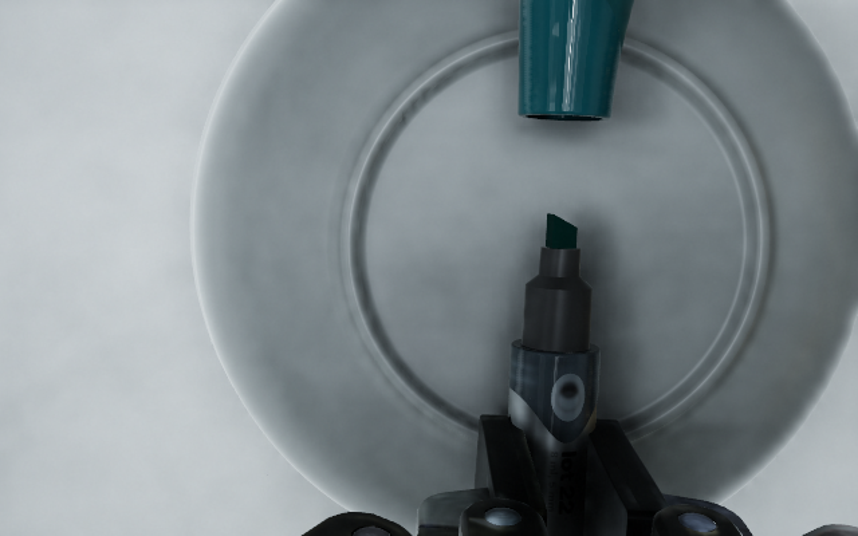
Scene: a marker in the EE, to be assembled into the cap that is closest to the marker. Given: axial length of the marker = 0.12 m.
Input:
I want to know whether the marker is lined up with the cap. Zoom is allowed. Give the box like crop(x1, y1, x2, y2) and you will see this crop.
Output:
crop(380, 100, 690, 410)
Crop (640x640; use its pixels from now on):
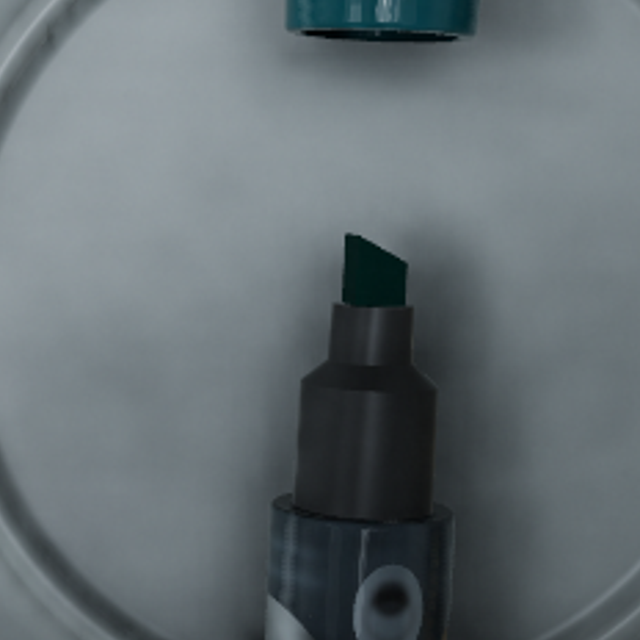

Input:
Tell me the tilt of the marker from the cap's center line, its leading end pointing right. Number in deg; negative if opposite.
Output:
-1

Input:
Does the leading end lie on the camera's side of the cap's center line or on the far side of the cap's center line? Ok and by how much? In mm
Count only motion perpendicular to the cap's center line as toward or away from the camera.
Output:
Unclear from this view: somewhere between 4.0 mm to the camera's side and 11.0 mm to the far side. I'd look again from closer, or from another side.
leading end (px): [368, 234]
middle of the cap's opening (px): [380, 35]
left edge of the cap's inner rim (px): [300, 32]
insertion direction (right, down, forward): [0.05, -0.99, -0.11]
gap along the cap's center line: 17.1 mm
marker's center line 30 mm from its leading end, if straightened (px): [347, 569]
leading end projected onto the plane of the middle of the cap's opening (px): [380, 37]
